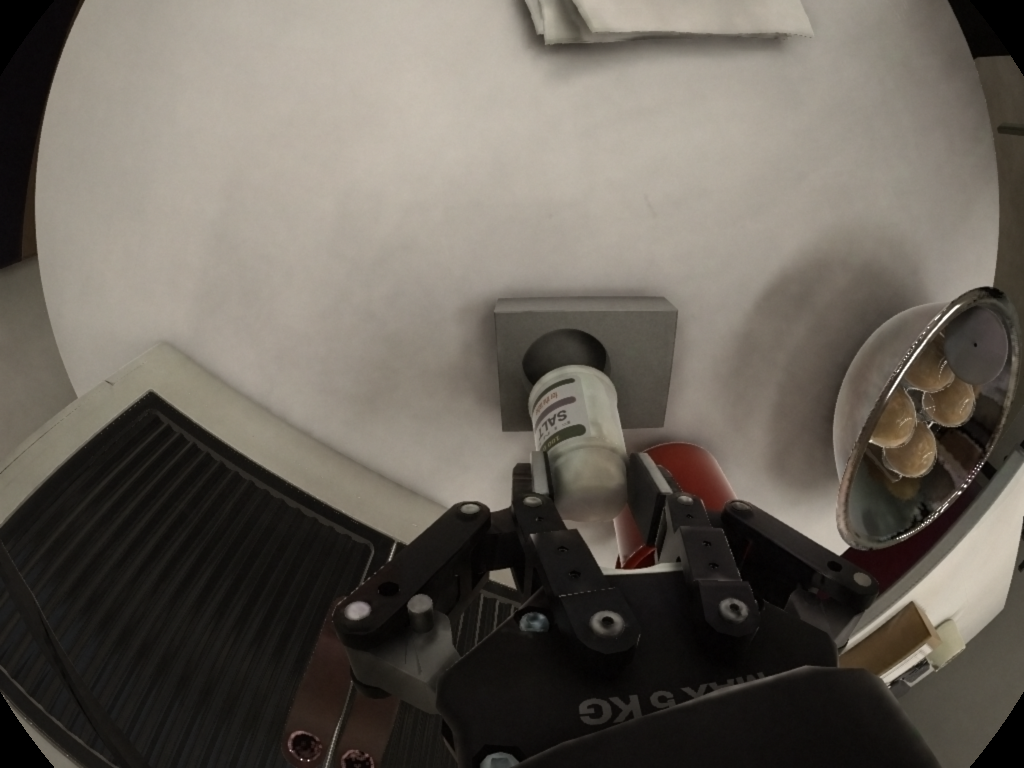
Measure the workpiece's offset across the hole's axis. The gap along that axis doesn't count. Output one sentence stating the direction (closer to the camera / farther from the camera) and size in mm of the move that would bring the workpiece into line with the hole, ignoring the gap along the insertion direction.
Move it 14.1 mm closer to the camera.
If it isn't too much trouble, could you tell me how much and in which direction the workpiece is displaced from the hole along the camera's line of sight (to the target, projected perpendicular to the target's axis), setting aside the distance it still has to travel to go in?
14.1 mm away from the camera
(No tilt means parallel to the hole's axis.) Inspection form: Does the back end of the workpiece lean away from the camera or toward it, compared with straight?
The back end leans 8.5° away from the camera.
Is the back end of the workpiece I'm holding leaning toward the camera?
No.
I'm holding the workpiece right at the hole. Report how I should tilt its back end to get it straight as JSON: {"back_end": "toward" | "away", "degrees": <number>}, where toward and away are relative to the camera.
{"back_end": "toward", "degrees": 8.5}
